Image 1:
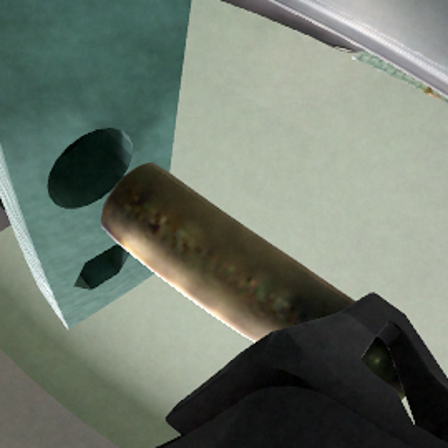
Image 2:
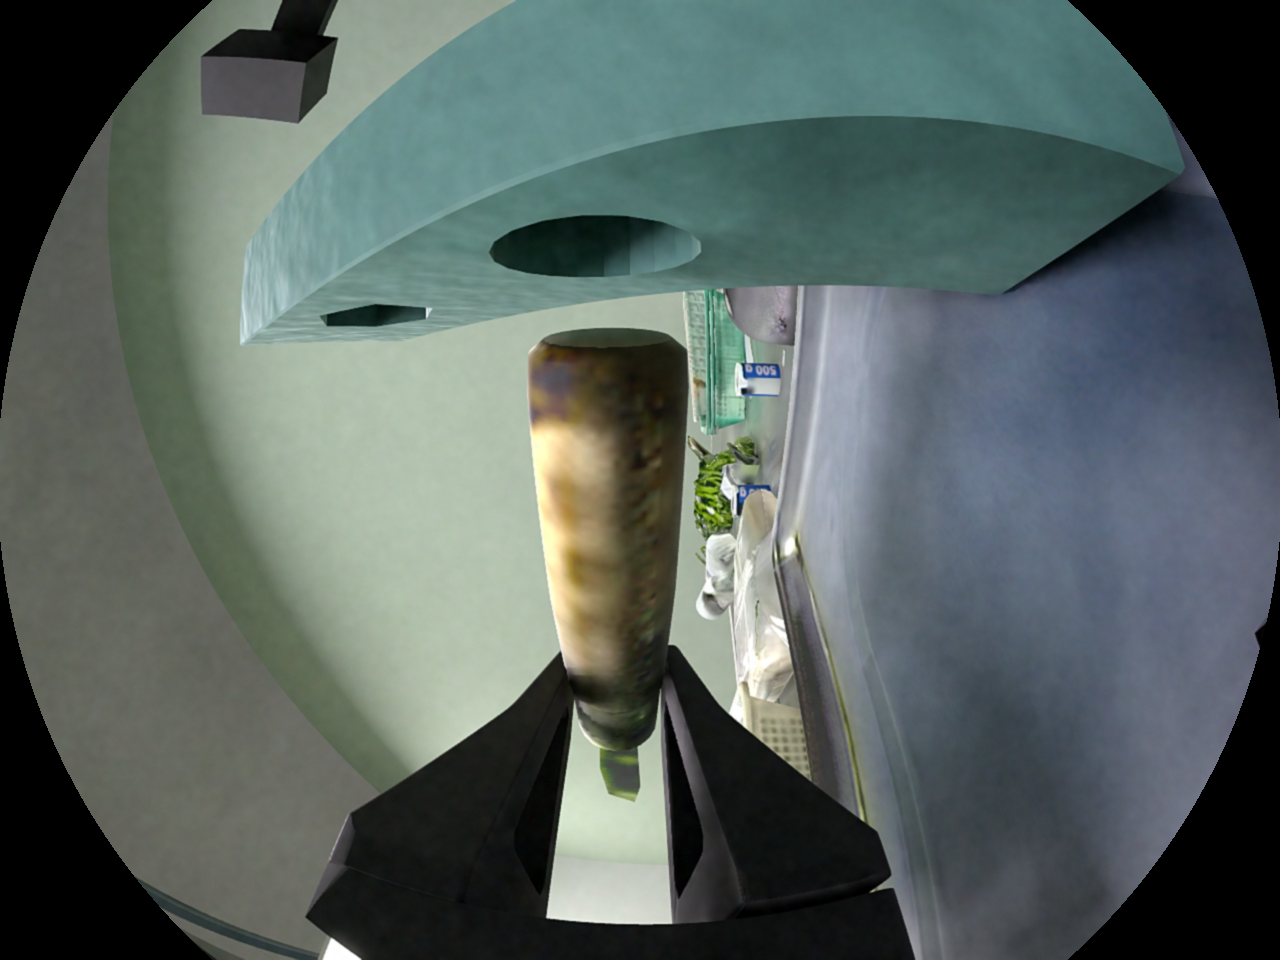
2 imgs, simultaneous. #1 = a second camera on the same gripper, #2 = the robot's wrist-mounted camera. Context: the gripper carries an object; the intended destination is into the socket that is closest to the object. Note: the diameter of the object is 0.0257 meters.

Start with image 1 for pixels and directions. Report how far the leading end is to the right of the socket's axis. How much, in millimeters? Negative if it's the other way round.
+2.9
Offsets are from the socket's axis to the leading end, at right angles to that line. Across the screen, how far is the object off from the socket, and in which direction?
2.9 mm to the right
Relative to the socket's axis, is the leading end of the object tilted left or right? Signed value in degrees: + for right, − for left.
-8
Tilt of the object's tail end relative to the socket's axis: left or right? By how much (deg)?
8 degrees right
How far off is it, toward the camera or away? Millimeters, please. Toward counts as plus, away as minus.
-1.2 mm
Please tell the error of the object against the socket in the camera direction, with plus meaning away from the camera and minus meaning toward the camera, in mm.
+1.2 mm
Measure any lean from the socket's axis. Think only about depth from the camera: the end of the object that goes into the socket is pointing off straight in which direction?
Toward the camera
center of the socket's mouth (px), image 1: [92, 170]
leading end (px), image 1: [124, 192]
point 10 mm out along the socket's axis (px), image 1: [110, 190]
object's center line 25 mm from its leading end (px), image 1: [191, 243]
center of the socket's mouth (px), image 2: [595, 252]
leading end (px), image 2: [607, 336]
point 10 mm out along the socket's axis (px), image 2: [596, 315]
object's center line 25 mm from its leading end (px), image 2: [609, 479]
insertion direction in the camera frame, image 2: [-0.02, -0.98, -0.21]
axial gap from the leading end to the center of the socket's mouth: 12.9 mm
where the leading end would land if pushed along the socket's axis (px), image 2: [606, 257]
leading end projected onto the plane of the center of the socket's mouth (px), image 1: [100, 166]
